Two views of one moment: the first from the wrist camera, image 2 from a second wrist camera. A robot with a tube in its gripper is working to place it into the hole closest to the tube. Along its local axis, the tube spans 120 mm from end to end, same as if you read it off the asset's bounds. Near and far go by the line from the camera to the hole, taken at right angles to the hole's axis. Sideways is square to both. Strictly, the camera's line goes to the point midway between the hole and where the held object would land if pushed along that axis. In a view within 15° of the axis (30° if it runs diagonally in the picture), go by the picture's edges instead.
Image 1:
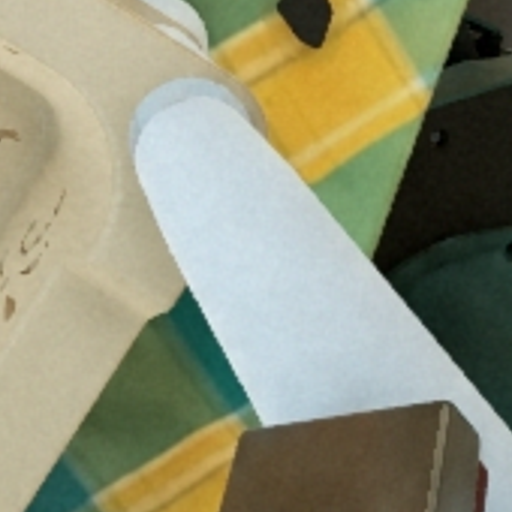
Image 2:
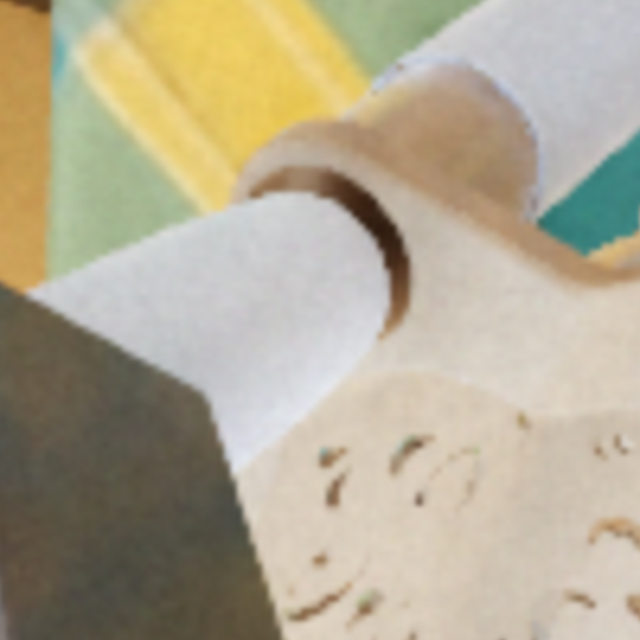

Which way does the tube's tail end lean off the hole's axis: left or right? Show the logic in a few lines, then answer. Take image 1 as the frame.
Leading end at (191, 150)
50 mm back along its center line: (346, 379)
If it were straight, that would be at (229, 240)
The difference has a component of 122.4 px right
At about 11.04 px/mm, that's 122.4 / 11.04 = 11.1 mm
Its tail end leans asin(11.1 / 50) = 13° that way, so its leading end points left
Answer: right
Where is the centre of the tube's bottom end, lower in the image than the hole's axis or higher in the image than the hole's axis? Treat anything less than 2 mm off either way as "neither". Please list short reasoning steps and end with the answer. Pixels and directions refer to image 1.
Leading end at (191, 150), hole at (191, 139)
Gap along the axis ≈ 5.1 mm
Pushed straight in, it lands at (189, 144)
Its miss has a component of 4.4 px down in the image
Scale that way ≈ 7.53 px/mm
Offset = 4.4 / 7.53 = 0.6 mm
Answer: neither
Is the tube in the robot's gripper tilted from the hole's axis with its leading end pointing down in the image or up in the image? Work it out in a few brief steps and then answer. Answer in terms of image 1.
Leading end at (191, 150)
50 mm back along its center line: (346, 379)
If it were straight, that would be at (229, 240)
The difference has a component of 154.8 px down in the image
At about 10.82 px/mm, that's 154.8 / 10.82 = 14.3 mm
Its tail end leans asin(14.3 / 50) = 17° that way, so its leading end points up in the image
Answer: up
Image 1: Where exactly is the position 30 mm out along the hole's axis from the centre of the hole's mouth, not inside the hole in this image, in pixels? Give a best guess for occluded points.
(209, 181)
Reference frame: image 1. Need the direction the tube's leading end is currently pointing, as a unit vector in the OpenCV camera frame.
[-0.35, -0.40, 0.85]
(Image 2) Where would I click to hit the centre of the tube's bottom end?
(297, 286)
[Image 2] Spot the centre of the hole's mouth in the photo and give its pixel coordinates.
(324, 257)
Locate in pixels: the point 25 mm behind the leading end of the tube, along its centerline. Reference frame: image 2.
(186, 354)
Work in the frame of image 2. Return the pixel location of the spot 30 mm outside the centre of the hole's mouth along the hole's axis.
(106, 428)
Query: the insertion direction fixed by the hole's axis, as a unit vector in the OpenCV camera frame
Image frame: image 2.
[0.50, -0.41, 0.76]
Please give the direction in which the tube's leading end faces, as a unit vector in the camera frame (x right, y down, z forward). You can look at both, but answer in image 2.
[0.28, -0.18, 0.94]
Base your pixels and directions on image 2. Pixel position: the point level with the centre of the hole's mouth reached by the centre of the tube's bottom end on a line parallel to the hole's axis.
(331, 260)
